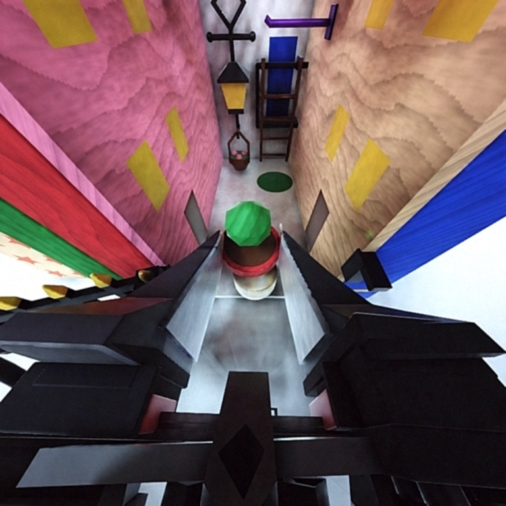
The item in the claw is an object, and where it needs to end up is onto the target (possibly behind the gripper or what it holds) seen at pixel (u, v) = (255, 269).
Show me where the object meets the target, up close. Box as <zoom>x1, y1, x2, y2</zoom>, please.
<zoom>200, 180, 340, 320</zoom>
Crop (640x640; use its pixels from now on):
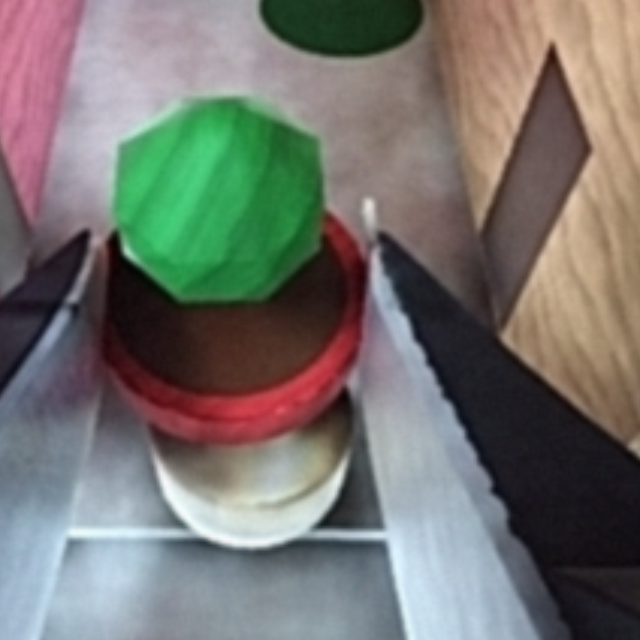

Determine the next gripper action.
Swing the object's back end 7° away from the viewer, pivoting on its leading end. Move the object 2.6 mm to the right and 11.5 mm toward the viewer. Then slide it straight on.
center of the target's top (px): (250, 406)
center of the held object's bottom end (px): (231, 322)
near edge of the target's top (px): (253, 505)
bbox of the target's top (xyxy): [149, 323, 352, 502]
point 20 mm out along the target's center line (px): (250, 327)
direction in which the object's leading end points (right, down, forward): [0.03, 0.45, 0.89]
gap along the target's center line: 4.9 mm
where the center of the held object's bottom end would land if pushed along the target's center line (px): (231, 340)
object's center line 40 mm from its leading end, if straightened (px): (222, 98)
